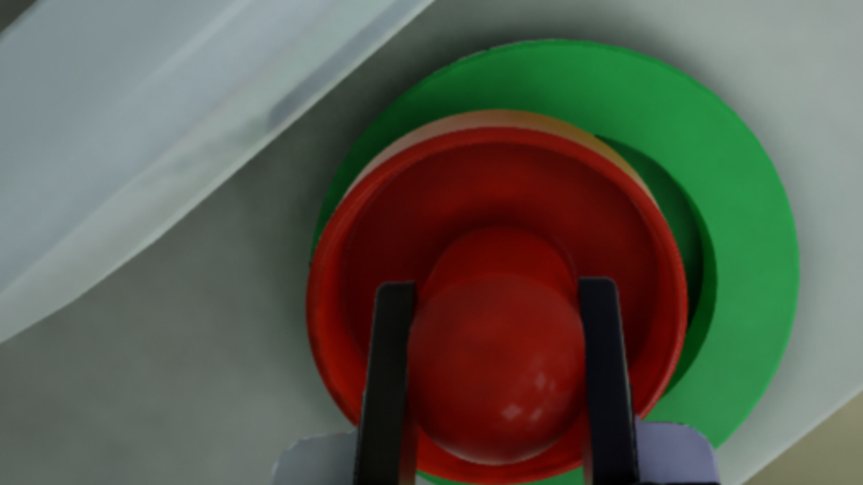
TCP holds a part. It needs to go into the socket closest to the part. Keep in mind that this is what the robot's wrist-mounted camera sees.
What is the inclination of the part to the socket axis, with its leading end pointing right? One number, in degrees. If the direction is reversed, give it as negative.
1
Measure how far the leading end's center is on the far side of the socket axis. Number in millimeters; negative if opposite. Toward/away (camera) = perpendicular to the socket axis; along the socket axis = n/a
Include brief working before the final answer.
Leading end at (501,281), socket at (560,290)
Gap along the axis ≈ 19.9 mm
Pushed straight in, it lands at (500,257)
Its miss has a component of 41.1 px toward the camera
Scale that way ≈ 3.99 px/mm
Offset = 41.1 / 3.99 = 10.3 mm
Answer: -10.3
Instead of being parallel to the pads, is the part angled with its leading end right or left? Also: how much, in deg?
0 degrees
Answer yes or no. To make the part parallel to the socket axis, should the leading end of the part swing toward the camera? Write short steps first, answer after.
If it were straight, the part would be seen about 17° from end-on
It's seen about 19° from end-on
Its back end leans 19 - 17 = 2° away from the camera, so its leading end points toward the camera
Answer: No
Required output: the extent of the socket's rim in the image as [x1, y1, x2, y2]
[398, 131, 717, 437]
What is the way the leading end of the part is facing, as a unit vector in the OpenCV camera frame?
[-0.07, -0.24, 0.97]
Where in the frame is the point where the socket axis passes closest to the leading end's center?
(567,317)
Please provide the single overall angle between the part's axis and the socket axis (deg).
2 degrees
